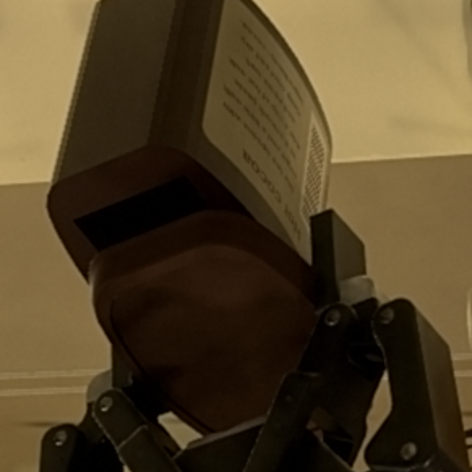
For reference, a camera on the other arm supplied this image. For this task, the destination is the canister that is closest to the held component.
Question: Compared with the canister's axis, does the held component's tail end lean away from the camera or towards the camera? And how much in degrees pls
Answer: Away, 4°
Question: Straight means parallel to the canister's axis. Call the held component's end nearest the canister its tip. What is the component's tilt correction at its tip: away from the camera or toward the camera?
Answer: The tip needs 4° away from the camera.
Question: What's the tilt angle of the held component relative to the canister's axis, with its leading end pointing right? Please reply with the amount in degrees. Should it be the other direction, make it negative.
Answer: -5
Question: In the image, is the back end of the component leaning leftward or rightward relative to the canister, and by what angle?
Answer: Rightward, 5°
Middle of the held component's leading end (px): (239, 329)
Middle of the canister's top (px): (184, 270)
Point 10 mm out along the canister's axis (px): (180, 290)
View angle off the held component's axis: 48°
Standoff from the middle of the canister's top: 23.8 mm
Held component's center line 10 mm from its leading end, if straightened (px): (236, 351)
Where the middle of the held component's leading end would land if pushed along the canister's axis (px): (246, 278)
